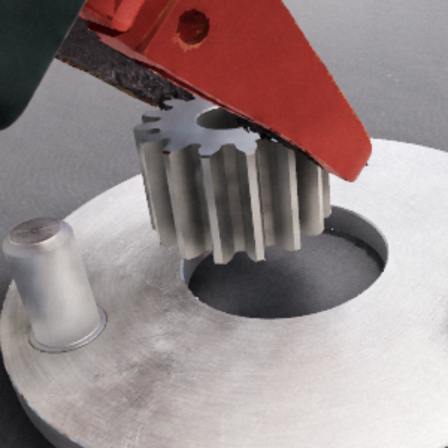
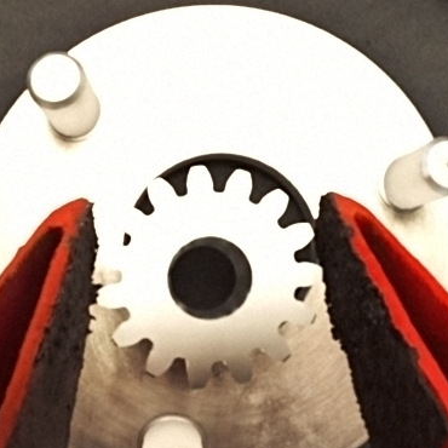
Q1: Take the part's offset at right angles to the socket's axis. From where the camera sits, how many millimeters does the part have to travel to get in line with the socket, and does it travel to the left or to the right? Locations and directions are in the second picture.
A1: 5.6 mm, to the right
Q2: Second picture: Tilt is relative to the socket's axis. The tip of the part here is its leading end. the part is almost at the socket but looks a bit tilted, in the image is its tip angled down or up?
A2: its tip is angled down.
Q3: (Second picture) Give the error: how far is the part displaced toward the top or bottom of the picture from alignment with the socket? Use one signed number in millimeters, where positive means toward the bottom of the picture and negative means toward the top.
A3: +7.1 mm
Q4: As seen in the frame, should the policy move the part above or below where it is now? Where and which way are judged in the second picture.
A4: Above
